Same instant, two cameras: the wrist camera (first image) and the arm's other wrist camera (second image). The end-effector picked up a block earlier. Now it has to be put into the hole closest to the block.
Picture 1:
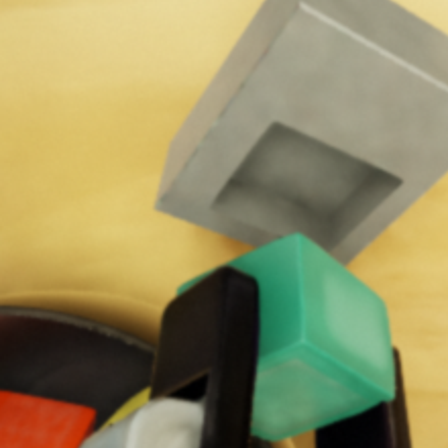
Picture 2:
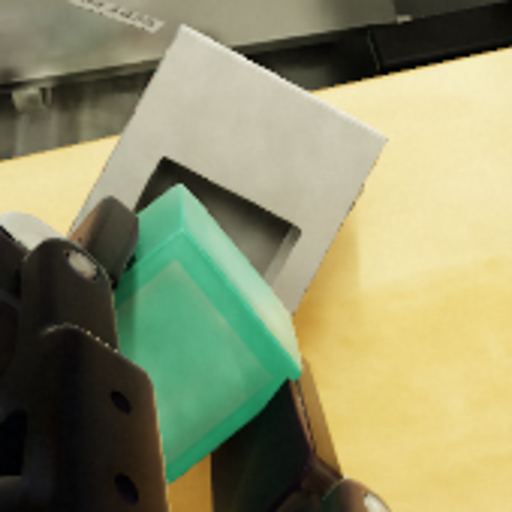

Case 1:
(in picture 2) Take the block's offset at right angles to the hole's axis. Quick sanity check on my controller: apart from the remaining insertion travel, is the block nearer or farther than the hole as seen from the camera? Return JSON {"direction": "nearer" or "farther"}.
{"direction": "nearer"}
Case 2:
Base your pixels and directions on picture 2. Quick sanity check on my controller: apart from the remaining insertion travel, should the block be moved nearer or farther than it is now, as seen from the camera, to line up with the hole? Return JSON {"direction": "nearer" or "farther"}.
{"direction": "farther"}
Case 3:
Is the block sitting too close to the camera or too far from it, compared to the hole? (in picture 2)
Too close
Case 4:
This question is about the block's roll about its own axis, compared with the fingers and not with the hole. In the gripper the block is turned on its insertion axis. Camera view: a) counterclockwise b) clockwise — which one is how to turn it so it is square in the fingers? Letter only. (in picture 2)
a
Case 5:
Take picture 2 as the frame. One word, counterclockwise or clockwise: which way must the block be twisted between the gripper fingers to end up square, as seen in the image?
counterclockwise
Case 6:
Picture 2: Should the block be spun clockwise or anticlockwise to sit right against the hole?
anticlockwise
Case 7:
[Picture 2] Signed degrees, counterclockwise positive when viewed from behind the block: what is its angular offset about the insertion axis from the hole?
-23
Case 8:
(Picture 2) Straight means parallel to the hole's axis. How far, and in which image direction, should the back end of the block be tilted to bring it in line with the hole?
2° to the left
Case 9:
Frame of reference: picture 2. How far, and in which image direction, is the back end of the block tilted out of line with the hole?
2° to the right
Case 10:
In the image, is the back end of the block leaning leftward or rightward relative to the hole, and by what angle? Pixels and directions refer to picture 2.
Rightward, 2°
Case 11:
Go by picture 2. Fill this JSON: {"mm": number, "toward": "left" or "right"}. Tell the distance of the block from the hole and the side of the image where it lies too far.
{"mm": 4.4, "toward": "left"}
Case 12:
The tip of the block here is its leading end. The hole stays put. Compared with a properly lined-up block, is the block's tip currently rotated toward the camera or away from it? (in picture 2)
The tip is rotated 3° toward the camera.
